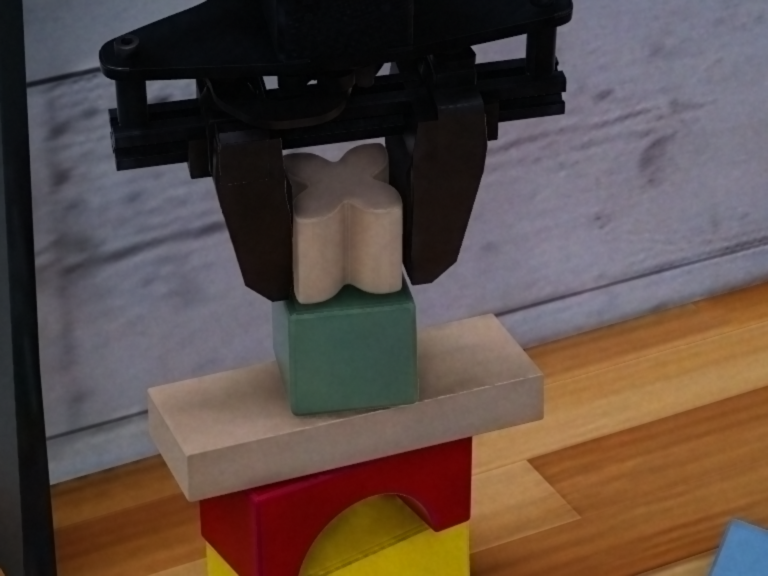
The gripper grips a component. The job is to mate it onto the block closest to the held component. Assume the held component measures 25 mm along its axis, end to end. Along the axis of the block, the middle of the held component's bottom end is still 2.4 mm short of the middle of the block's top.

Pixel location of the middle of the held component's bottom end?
x=341, y=265

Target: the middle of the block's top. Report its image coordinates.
x=340, y=274

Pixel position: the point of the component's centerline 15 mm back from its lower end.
x=341, y=214

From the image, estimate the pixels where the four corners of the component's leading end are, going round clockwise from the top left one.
x=280, y=237, x=384, y=225, x=404, y=294, x=297, y=307

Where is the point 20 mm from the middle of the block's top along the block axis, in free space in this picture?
x=339, y=198

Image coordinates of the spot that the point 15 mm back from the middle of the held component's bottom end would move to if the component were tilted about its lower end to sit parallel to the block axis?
x=340, y=208

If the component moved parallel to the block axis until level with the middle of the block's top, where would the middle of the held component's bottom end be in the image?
x=342, y=274

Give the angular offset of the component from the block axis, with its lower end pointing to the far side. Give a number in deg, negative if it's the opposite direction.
10

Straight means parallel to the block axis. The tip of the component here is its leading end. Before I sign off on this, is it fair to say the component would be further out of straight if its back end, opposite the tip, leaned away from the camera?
No

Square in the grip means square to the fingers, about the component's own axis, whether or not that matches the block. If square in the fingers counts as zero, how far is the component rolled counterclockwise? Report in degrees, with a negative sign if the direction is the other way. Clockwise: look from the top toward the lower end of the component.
-1
